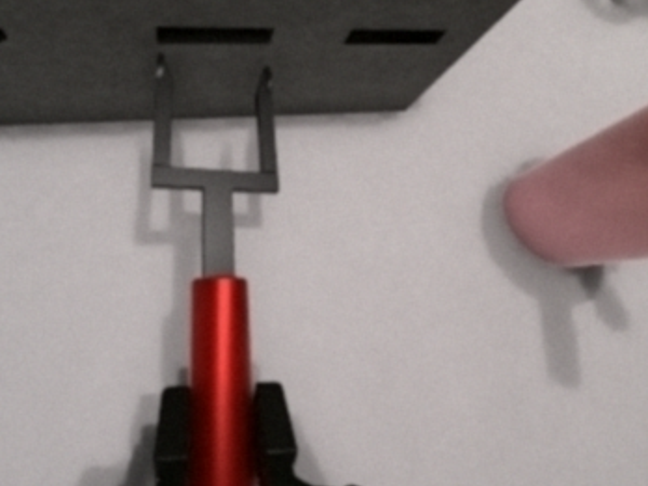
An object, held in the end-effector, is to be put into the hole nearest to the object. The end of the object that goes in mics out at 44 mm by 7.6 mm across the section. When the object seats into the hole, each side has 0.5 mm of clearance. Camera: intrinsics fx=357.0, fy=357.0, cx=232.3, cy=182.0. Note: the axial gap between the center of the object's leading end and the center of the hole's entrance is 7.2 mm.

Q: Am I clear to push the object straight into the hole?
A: Not yet. Swing the object's tail end 6 degrees right, pivoting on its leading end. Roll it 5 degrees counterclockwise, as seen from its tail end. Move the object 0.002 m right and 0.006 m to the near side. Then slide it straight in.
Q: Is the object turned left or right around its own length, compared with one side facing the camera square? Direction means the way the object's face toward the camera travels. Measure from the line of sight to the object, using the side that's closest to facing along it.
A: Right
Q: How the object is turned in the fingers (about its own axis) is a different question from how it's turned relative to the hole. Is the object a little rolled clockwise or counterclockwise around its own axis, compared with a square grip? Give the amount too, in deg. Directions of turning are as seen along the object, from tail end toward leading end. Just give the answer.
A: Clockwise, 8 degrees
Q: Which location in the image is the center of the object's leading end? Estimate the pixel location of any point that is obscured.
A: (215, 61)
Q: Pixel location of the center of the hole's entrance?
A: (216, 35)
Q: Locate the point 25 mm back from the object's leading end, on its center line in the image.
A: (215, 117)
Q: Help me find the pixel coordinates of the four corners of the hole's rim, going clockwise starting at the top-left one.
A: (155, 26), (275, 27), (269, 44), (156, 44)
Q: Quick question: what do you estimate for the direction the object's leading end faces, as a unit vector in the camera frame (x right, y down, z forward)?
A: [-0.03, -0.94, 0.35]
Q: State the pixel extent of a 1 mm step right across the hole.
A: 2.6
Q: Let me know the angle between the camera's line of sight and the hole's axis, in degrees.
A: 46 degrees
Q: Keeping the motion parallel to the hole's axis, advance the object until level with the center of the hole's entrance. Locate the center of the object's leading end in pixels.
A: (212, 47)
